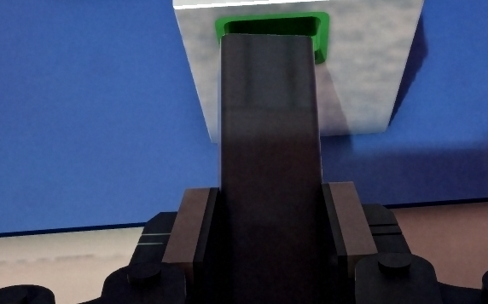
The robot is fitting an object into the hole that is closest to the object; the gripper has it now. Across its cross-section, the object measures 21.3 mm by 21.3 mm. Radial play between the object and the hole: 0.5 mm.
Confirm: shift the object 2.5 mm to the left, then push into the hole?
Not yet. That move goes the wrong way. Swing the object's tail end 3° further from the camera, pivoting on its leading end. Twist it 8° anticlockwise, as seen from its tail end. Shift the object 2.5 mm to the right. Then slide it straight in.
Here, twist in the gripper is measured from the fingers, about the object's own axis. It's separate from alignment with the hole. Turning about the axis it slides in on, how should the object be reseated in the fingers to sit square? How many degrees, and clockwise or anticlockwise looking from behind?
7 degrees anticlockwise
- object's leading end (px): (263,57)
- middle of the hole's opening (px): (273,42)
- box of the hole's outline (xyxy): [222, 15, 321, 66]
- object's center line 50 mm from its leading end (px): (270,264)
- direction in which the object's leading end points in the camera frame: [-0.05, -0.89, 0.46]
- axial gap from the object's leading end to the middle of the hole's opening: 3.9 mm
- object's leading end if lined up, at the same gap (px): (274,56)
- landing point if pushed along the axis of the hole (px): (263,43)
